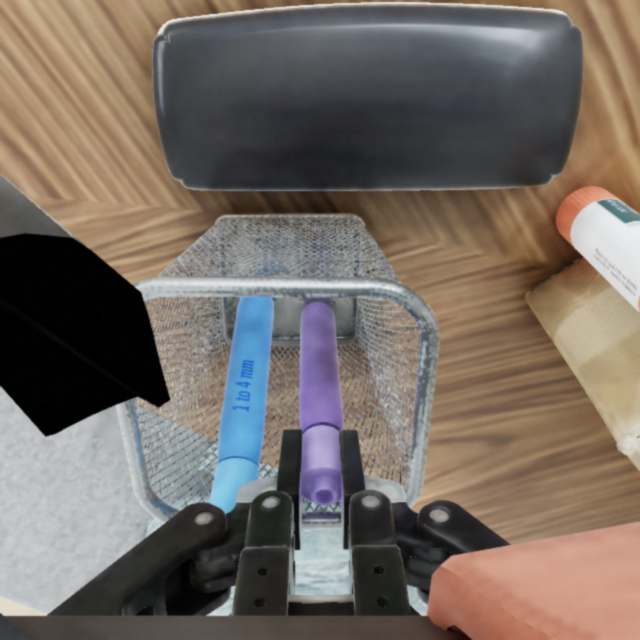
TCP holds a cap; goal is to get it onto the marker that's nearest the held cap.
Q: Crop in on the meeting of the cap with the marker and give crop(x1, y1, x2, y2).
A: crop(270, 400, 390, 520)
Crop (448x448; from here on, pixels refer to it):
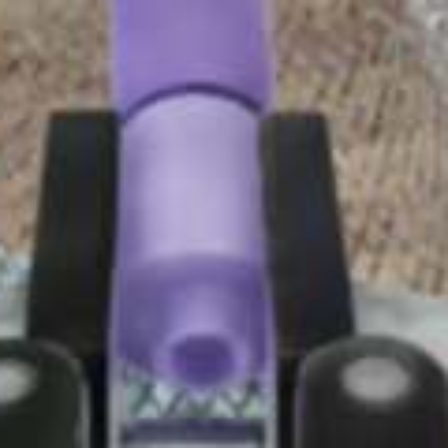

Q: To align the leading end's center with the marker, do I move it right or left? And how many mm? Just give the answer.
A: 0.3 mm right

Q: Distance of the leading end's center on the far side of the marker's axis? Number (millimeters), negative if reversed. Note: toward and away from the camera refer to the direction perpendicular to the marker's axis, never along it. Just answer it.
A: -0.7

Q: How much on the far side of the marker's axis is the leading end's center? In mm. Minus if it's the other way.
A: -0.7

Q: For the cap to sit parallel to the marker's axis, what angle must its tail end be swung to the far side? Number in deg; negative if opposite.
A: -1

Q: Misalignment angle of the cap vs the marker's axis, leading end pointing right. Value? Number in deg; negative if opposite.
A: -1

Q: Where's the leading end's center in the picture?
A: (194, 153)

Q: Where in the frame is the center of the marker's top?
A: (196, 144)

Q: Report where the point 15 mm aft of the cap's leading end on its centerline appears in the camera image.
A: (197, 268)

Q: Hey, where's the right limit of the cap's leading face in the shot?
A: (276, 151)

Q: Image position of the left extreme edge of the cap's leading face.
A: (111, 155)

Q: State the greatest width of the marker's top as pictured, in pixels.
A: 162

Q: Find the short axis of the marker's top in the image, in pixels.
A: 122

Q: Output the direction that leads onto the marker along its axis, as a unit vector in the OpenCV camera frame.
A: [0.00, -0.50, 0.87]

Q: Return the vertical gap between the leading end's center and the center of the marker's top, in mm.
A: 2.1

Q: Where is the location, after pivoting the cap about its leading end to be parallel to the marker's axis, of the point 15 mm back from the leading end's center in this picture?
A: (195, 266)

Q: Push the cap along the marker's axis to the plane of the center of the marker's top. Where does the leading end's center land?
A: (193, 139)
